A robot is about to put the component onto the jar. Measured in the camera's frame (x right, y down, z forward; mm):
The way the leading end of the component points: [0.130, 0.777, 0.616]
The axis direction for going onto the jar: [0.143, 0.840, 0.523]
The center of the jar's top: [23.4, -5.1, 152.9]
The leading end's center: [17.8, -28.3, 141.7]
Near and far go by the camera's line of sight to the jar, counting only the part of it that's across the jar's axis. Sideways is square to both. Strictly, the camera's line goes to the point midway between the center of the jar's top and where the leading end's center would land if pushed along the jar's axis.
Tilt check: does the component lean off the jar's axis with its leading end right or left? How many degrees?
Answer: Left, 1 degree
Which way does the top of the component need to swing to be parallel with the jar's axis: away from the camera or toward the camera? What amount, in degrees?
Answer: Away, 6 degrees
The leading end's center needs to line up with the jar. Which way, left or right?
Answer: Right
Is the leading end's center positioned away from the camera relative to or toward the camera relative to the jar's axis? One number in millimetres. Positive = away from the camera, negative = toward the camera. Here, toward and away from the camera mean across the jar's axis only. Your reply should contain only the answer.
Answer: 2.6
